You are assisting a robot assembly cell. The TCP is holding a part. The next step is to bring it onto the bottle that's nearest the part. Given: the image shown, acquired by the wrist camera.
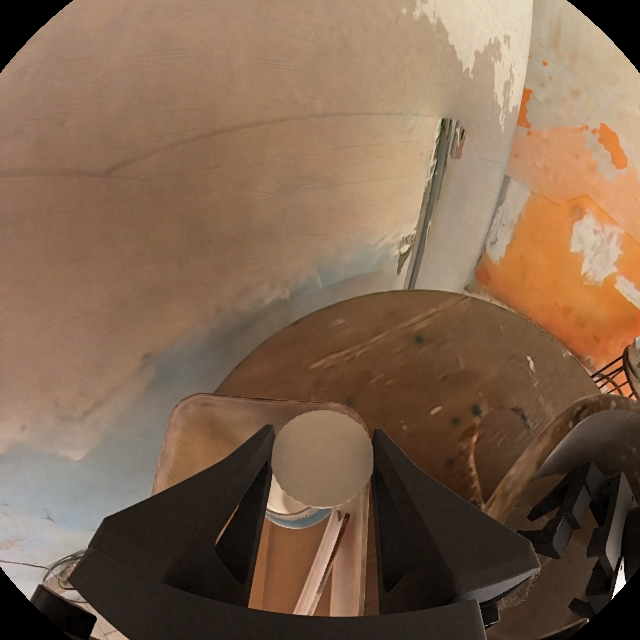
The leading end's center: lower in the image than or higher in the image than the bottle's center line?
higher
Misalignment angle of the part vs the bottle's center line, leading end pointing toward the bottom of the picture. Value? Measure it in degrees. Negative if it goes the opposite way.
1.1
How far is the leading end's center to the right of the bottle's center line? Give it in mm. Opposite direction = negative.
15.9
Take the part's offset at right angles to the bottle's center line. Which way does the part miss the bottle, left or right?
right
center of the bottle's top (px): (285, 478)
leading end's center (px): (322, 463)
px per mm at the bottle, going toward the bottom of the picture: 2.2
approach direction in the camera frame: [0.02, 0.64, 0.77]
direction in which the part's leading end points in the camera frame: [0.01, 0.65, 0.76]
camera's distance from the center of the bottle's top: 12.6 cm
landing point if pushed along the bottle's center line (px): (322, 463)
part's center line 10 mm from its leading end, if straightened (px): (322, 458)
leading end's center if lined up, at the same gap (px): (285, 478)
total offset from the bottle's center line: 17.5 mm
